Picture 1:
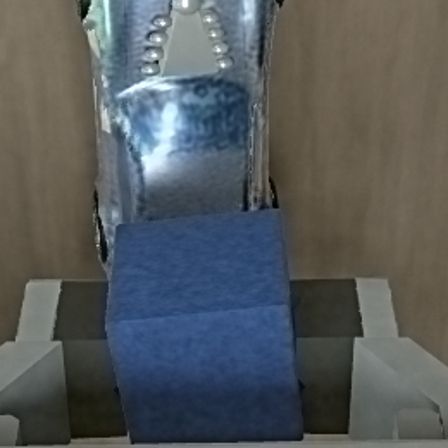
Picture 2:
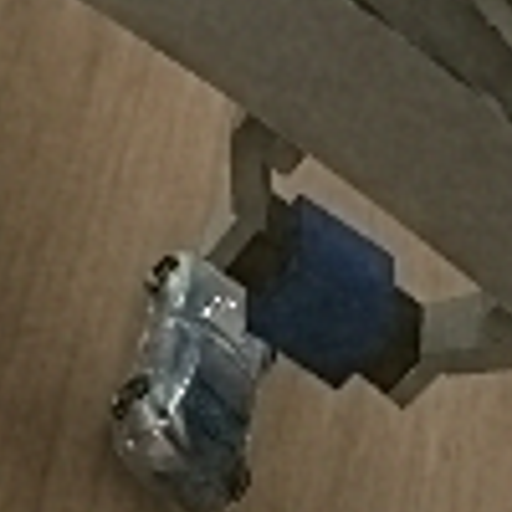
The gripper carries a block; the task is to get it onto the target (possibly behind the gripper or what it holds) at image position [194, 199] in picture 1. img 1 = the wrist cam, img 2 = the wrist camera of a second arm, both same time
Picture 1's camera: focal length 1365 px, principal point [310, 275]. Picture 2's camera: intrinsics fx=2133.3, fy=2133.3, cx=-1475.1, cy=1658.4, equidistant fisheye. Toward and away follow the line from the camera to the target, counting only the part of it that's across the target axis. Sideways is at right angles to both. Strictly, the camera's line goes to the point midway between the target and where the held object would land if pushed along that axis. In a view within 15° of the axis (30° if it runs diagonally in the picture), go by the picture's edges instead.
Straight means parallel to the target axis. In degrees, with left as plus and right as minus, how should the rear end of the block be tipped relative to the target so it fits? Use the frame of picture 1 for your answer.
-9°
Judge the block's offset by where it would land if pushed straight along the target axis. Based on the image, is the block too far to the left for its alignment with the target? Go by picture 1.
Yes
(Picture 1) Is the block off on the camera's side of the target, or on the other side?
the camera's side
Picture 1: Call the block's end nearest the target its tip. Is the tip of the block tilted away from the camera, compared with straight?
Yes
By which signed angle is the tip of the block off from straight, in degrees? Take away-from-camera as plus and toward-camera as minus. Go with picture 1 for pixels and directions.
+3°
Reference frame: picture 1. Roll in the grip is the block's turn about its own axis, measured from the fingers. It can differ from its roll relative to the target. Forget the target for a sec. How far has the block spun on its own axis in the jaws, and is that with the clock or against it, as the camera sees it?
7 degrees against the clock
